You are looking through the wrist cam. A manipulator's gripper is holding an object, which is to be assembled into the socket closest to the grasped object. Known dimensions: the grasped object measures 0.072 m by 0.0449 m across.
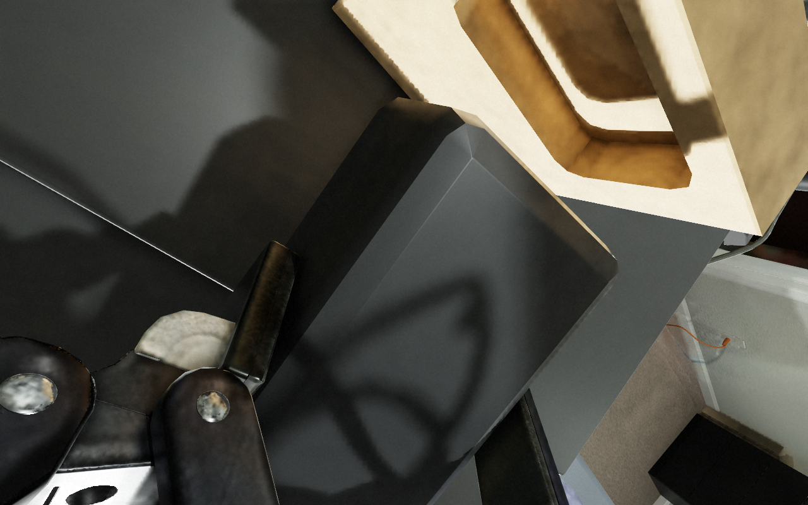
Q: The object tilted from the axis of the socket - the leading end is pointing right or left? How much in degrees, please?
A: 0°

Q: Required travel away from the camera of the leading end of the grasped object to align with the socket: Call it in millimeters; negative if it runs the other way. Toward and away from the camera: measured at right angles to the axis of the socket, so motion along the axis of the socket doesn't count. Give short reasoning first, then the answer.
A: Leading end at (514, 175), socket at (571, 97)
Gap along the axis ≈ 27.2 mm
Pushed straight in, it lands at (573, 97)
Its miss has a component of 1.0 px toward the camera
Scale that way ≈ 2.27 px/mm
Offset = 1.0 / 2.27 = 0.4 mm
Answer: +0.4

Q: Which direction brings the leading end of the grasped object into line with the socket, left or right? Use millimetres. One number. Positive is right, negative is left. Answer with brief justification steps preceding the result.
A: Leading end at (514, 175), socket at (571, 97)
Gap along the axis ≈ 27.2 mm
Pushed straight in, it lands at (573, 97)
Its miss has a component of 1.8 px right
Scale that way ≈ 3.71 px/mm
Offset = 1.8 / 3.71 = 0.5 mm
Answer: -0.5

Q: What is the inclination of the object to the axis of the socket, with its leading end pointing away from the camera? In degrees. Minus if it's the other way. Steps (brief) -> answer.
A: If it were straight, the object would be seen about 69° from end-on
It's seen about 79° from end-on
Its rear end leans 79 - 69 = 10° away from the camera, so its leading end points toward the camera
Answer: -10
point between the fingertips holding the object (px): (392, 325)
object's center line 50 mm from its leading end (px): (404, 322)
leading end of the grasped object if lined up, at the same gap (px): (512, 175)
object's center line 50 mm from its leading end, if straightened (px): (401, 327)
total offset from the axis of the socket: 0.6 mm
